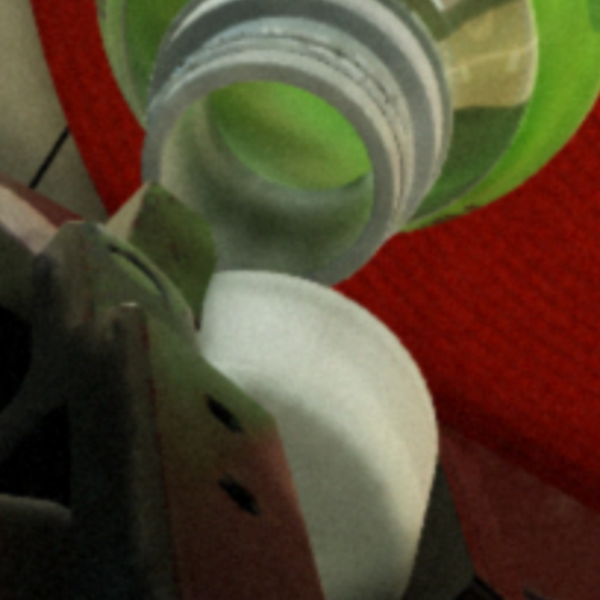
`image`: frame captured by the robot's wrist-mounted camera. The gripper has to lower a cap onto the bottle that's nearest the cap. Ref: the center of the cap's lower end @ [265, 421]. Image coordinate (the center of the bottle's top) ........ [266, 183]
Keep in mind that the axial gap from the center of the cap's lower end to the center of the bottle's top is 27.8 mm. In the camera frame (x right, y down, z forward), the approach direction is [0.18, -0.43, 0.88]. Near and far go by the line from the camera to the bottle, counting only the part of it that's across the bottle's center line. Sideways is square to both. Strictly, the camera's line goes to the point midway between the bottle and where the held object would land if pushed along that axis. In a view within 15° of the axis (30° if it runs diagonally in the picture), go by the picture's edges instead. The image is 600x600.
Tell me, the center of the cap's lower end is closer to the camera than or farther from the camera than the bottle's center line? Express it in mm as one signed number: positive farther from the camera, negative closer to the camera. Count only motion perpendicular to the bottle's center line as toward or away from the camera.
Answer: 6.8

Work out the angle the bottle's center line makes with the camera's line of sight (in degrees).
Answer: 27°

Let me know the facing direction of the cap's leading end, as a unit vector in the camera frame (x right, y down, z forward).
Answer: [0.17, -0.42, 0.89]

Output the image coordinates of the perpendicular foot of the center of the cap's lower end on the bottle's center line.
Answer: [201, 320]

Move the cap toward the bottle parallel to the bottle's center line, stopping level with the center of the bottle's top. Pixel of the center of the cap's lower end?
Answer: [320, 272]
